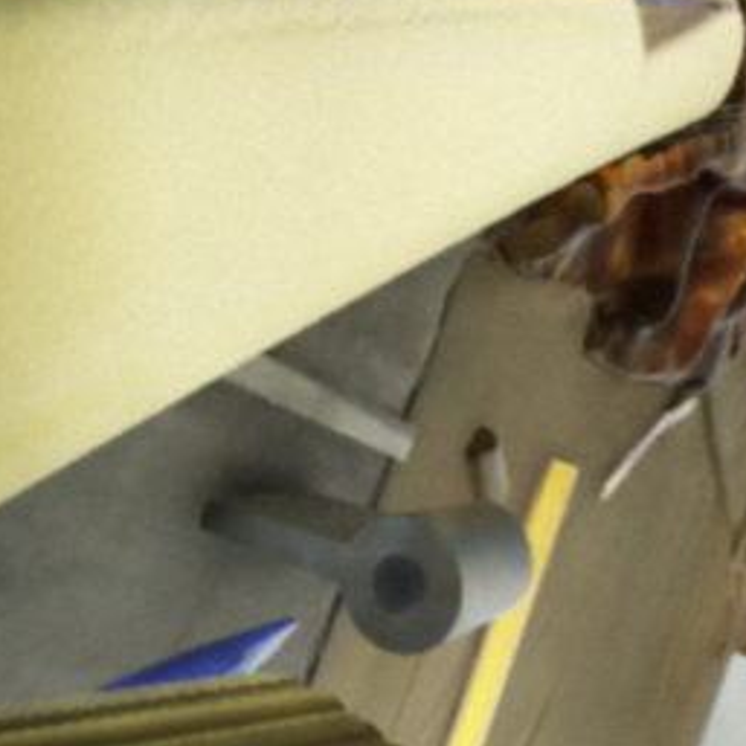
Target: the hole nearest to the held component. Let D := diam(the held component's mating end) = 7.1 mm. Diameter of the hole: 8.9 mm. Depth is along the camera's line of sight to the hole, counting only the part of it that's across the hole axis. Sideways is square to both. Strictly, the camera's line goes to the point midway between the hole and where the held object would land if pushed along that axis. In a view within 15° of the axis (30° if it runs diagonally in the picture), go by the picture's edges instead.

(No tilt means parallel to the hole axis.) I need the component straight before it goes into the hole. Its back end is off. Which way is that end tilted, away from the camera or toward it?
Away from the camera.

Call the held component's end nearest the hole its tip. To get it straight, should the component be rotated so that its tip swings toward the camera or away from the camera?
Away from the camera

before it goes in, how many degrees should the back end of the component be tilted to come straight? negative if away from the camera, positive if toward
+8°

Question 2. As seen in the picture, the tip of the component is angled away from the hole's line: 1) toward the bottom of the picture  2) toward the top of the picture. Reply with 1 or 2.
2

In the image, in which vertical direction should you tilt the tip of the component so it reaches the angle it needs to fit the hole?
Down

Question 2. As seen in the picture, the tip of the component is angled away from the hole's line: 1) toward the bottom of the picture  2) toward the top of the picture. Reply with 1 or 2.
2
